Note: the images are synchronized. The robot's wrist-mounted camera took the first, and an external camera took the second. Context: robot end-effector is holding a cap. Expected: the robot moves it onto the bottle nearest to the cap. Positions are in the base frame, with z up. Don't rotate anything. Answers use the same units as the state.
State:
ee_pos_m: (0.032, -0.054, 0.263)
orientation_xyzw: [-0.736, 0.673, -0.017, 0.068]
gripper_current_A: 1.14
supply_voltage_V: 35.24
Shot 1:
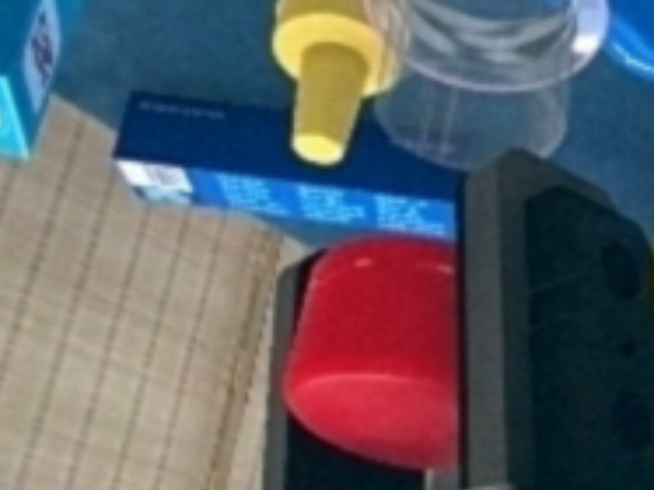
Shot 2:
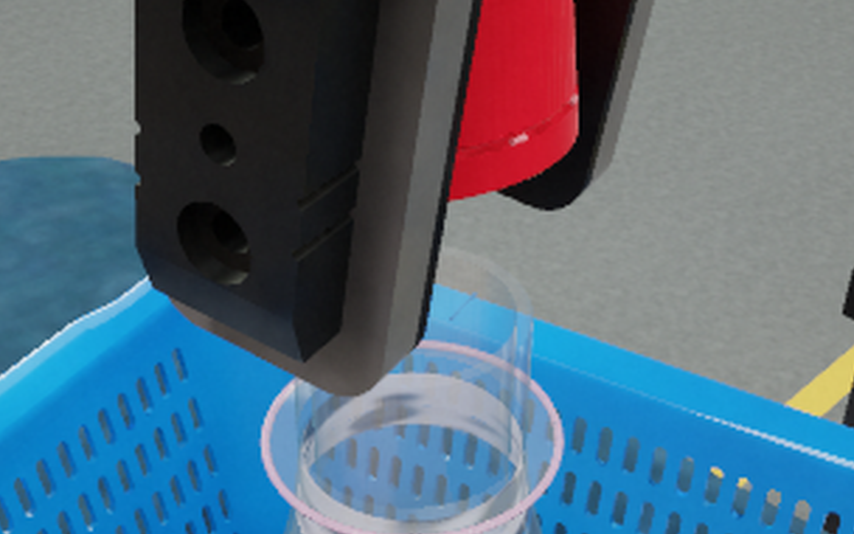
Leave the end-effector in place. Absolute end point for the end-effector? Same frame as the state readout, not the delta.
(0.032, -0.054, 0.263)

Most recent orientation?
[-0.736, 0.673, -0.017, 0.068]

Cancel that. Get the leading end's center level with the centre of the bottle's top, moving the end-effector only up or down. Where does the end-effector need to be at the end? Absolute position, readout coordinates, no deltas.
(0.032, -0.054, 0.239)
